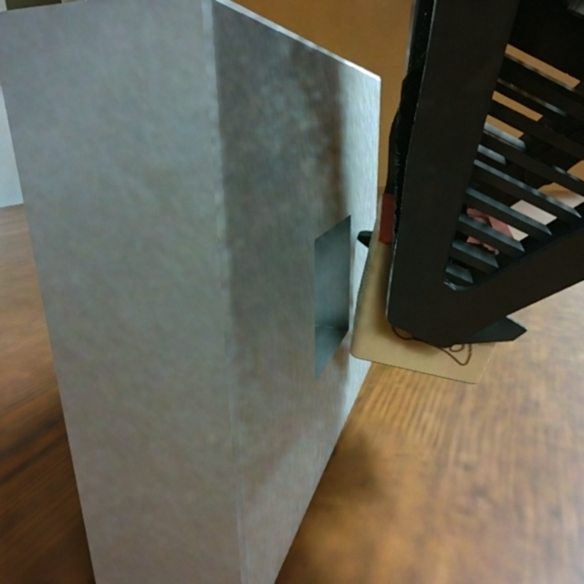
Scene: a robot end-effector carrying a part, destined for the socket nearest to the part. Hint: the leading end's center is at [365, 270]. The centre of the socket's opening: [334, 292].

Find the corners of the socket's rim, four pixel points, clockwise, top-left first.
[314, 239], [351, 214], [349, 329], [315, 384]
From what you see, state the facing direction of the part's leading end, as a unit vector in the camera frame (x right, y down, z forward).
[-0.97, -0.21, 0.09]
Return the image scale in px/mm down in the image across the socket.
4.2
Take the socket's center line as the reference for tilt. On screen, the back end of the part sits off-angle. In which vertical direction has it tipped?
Down
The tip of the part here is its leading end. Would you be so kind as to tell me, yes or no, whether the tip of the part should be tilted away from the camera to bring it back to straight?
Yes
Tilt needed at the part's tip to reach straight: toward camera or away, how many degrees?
Away, 14°
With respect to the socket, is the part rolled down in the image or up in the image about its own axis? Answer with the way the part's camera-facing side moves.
down
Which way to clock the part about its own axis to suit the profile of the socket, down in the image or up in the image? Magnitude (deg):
up, 11°
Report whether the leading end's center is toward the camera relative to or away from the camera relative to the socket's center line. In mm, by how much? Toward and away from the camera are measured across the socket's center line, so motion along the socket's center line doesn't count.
away, 3 mm
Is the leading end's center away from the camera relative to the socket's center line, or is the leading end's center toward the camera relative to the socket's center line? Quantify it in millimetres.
away, 3 mm
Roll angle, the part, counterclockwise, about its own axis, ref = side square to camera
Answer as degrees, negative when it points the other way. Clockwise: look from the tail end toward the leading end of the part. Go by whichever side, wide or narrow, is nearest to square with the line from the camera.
28
